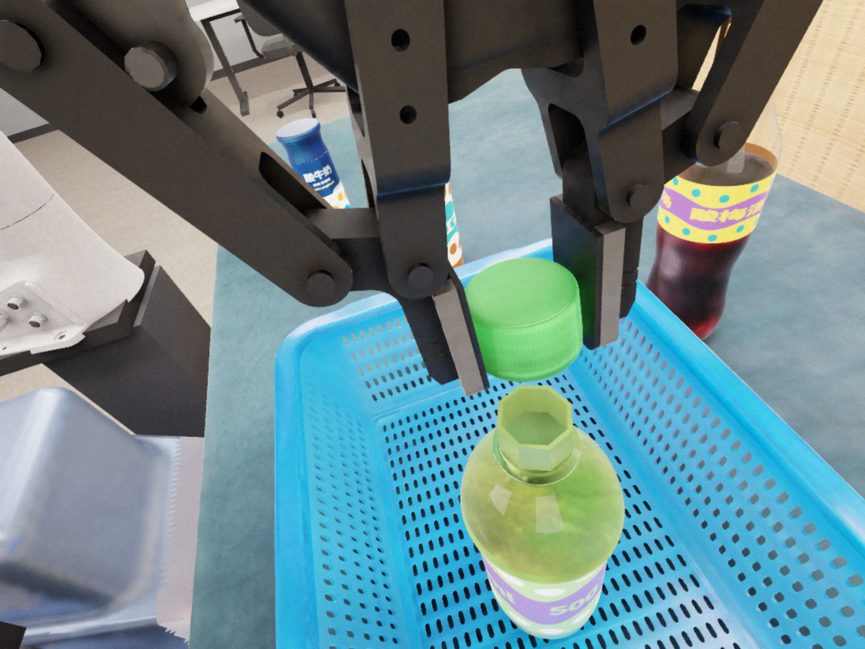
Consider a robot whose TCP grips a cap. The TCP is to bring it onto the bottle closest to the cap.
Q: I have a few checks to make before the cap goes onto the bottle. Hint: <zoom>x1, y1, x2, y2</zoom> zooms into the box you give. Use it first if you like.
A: <zoom>360, 220, 600, 460</zoom>
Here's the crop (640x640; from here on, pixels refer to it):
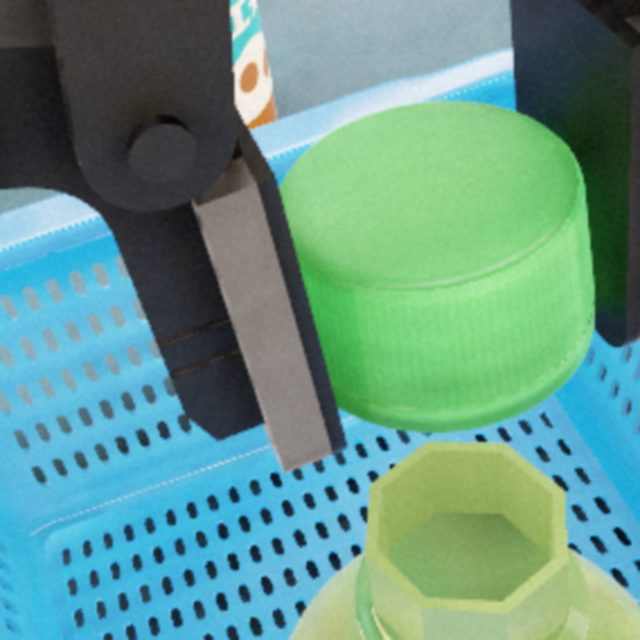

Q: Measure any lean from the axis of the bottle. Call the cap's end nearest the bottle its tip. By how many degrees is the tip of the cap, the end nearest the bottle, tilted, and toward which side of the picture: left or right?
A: 2° to the right

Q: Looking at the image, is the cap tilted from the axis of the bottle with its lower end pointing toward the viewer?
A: yes

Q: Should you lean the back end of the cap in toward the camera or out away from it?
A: toward

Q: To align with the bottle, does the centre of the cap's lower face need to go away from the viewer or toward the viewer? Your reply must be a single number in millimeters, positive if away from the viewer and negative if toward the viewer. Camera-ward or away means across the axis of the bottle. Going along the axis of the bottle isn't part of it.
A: -4.4

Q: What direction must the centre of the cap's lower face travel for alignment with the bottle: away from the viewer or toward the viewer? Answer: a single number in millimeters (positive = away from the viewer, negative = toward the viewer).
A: -4.4

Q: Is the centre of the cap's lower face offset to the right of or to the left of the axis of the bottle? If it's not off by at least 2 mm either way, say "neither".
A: neither

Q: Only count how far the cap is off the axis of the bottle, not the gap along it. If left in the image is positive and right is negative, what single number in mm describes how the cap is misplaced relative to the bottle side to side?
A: +1.4 mm

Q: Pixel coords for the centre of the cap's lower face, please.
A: [439, 320]

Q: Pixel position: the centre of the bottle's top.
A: [465, 521]

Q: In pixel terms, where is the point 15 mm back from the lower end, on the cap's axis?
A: [425, 211]

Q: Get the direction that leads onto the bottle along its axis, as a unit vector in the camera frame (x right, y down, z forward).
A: [0.19, 0.68, 0.70]

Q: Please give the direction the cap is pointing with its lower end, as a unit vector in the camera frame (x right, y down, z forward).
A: [0.23, 0.72, 0.65]

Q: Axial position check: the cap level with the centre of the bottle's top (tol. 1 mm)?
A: no

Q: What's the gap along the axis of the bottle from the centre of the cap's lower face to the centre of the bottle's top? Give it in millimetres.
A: 32.1 mm

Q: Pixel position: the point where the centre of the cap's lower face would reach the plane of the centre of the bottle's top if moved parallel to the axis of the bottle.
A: [451, 491]
